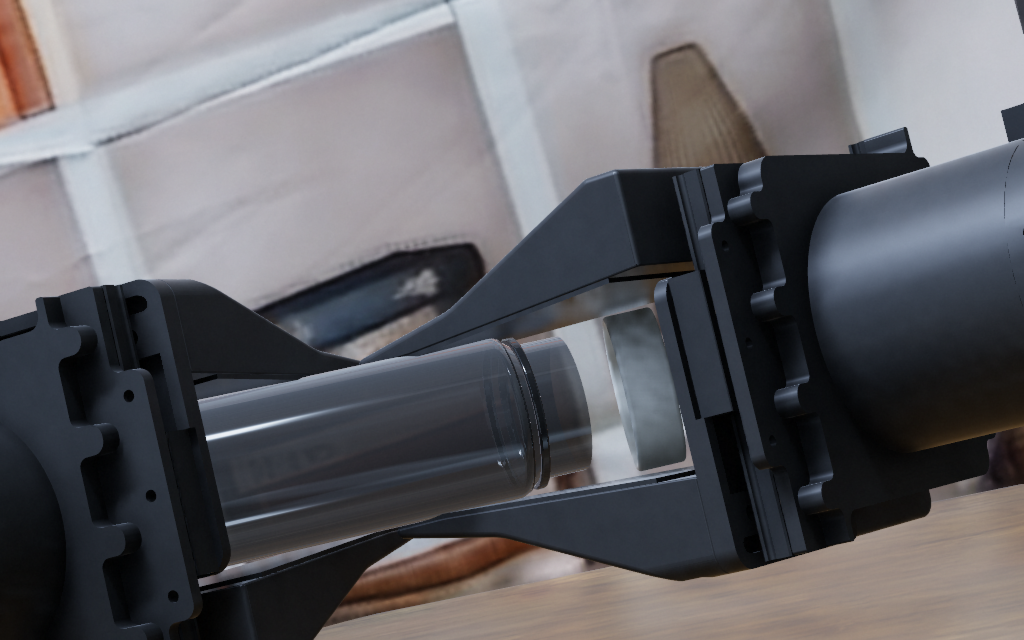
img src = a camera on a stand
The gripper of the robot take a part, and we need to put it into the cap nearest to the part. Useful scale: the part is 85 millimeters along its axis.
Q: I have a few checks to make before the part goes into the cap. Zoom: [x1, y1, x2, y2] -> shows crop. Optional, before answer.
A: [180, 30, 790, 640]
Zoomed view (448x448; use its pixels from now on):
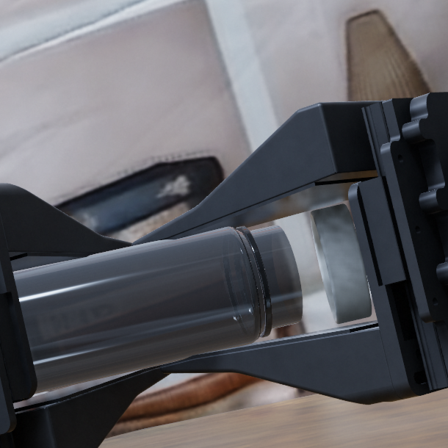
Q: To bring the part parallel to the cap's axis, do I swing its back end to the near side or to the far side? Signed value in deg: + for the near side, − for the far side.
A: -11
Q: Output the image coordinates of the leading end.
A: (286, 274)
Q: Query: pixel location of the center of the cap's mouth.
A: (323, 267)
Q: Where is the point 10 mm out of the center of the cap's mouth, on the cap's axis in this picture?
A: (291, 275)
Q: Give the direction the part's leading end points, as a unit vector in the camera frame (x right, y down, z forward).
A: [0.96, -0.21, 0.21]
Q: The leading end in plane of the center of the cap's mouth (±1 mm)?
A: no
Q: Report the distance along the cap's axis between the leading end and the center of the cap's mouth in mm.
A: 11.6 mm
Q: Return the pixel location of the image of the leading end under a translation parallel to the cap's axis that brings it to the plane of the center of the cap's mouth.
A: (324, 265)
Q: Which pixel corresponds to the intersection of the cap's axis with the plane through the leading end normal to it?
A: (286, 276)
